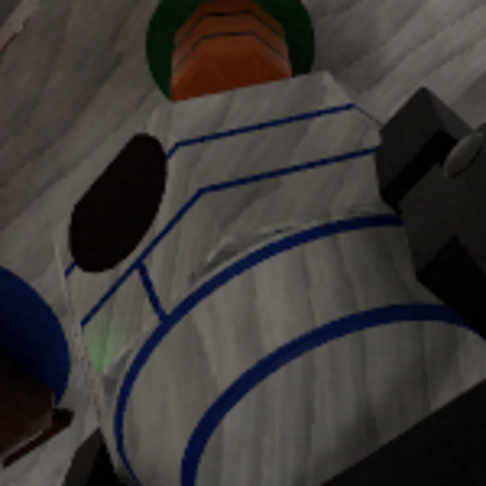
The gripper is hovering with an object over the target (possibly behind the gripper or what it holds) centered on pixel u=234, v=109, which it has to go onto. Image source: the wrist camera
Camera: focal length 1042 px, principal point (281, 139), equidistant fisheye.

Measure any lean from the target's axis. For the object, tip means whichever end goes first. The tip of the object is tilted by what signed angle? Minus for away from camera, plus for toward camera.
+10.5°
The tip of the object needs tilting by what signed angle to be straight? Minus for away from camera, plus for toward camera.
-10.5°
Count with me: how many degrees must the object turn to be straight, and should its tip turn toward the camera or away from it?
10.5 degrees, away from the camera.
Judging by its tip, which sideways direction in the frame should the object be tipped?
Right
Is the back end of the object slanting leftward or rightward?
It slants rightward.
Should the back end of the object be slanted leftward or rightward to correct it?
It should be slanted leftward.
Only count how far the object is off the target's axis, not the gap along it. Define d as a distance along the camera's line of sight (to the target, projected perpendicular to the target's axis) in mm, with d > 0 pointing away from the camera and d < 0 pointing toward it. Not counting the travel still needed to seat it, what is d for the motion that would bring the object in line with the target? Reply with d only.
-2
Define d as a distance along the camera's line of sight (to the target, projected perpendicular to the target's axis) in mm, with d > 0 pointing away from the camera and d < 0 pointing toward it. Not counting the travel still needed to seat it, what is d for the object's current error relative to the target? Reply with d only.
2
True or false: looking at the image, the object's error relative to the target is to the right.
True
